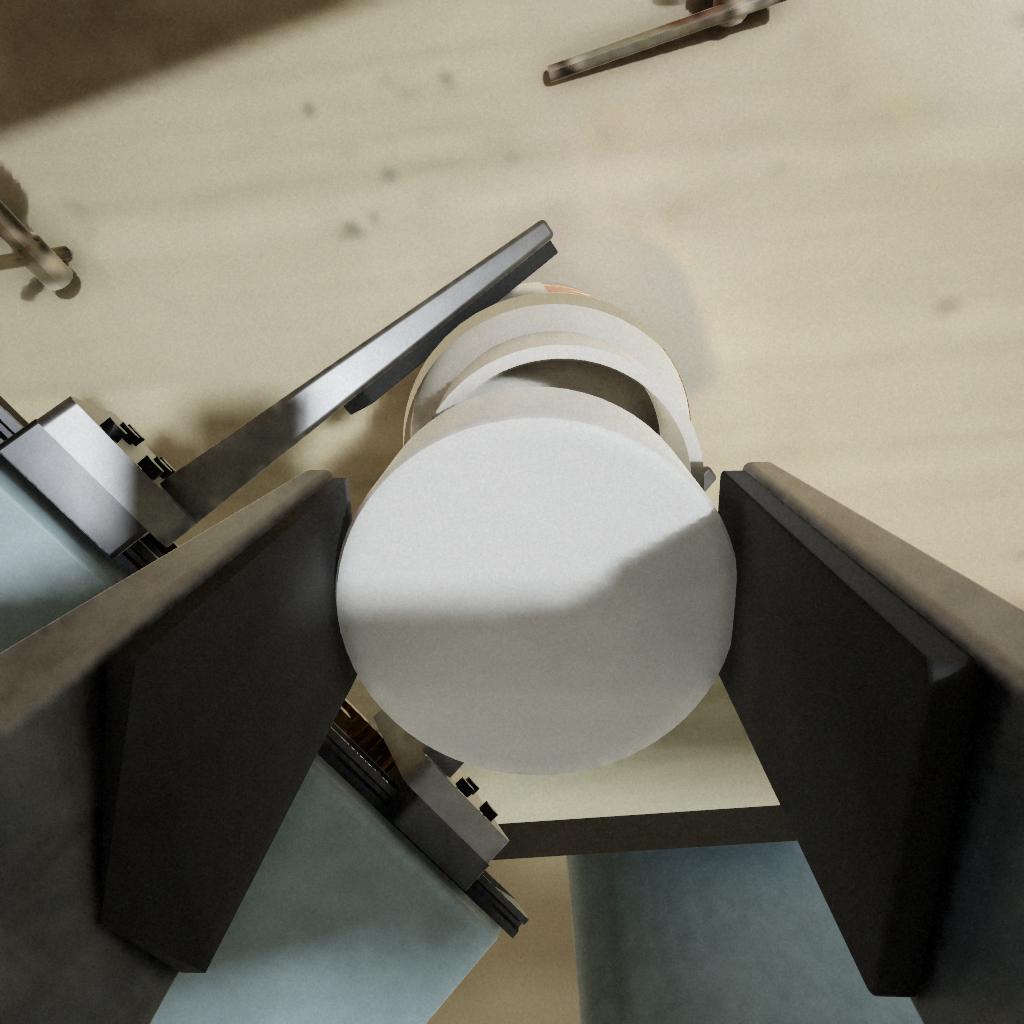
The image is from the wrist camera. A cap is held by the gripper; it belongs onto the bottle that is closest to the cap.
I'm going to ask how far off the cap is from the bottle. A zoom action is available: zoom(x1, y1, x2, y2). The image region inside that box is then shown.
zoom(260, 290, 850, 880)
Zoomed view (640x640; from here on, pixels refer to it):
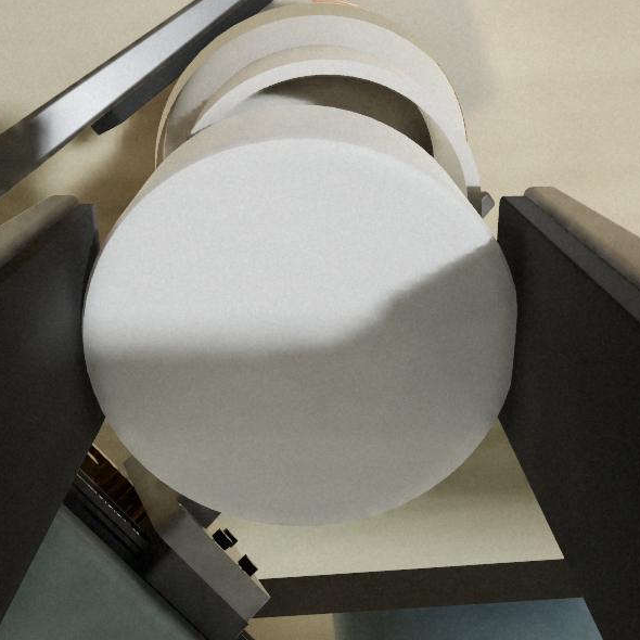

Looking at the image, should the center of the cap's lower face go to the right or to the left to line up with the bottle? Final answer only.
right

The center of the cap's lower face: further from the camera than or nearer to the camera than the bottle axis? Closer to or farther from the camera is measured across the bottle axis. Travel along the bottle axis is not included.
further

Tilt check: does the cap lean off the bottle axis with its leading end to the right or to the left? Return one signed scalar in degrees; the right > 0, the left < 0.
1

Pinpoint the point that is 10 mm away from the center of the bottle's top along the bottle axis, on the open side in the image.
(327, 245)

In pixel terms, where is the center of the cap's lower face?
(298, 286)

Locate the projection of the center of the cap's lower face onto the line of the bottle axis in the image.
(325, 234)

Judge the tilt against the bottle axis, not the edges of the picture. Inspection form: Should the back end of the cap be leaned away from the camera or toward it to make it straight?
The back end should be leaned 2° away from the camera.

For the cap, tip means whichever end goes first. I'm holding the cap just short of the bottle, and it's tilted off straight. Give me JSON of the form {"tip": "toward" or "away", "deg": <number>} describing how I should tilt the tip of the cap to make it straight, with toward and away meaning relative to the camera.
{"tip": "toward", "deg": 2}

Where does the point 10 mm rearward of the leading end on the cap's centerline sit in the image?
(298, 317)

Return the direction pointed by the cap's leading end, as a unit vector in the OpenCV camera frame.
[0.03, -0.34, 0.94]

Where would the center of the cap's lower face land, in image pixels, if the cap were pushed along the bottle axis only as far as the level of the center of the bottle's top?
(297, 270)
